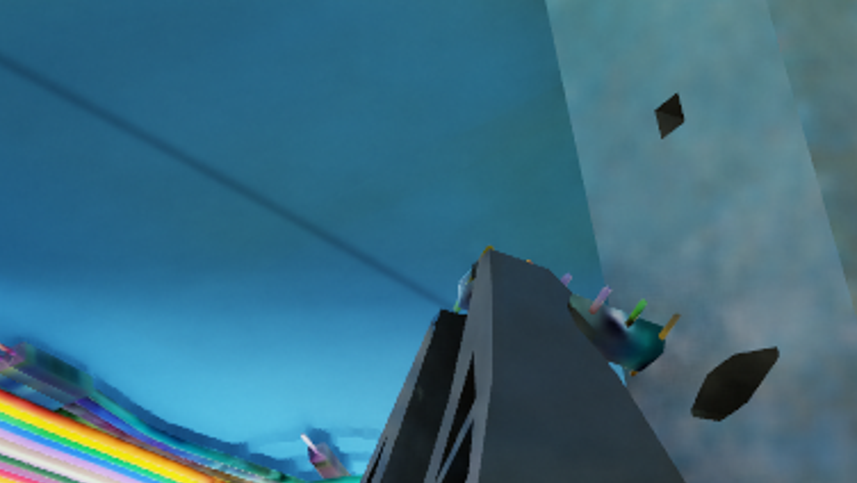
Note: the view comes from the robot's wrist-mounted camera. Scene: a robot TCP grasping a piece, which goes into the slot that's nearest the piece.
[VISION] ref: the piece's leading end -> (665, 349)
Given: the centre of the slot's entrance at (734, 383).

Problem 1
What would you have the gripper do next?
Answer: Swing the piece's rear end 8° toward the bottom of the picture and 14° to the near side, pivoting on its leading end. Shift the piece 1.5 mm toward the bottom of the picture. Then guide it straight in.

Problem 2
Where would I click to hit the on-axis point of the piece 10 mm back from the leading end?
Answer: (550, 307)

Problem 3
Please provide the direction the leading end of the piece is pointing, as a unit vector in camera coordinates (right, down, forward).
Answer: [0.80, 0.39, 0.46]

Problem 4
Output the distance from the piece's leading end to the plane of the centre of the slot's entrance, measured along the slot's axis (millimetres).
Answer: 7.2

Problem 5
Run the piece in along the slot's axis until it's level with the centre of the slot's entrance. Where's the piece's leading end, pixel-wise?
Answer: (733, 362)

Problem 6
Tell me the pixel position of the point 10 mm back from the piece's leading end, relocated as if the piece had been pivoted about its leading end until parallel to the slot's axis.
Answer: (563, 329)

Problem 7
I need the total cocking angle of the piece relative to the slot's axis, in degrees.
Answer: 16
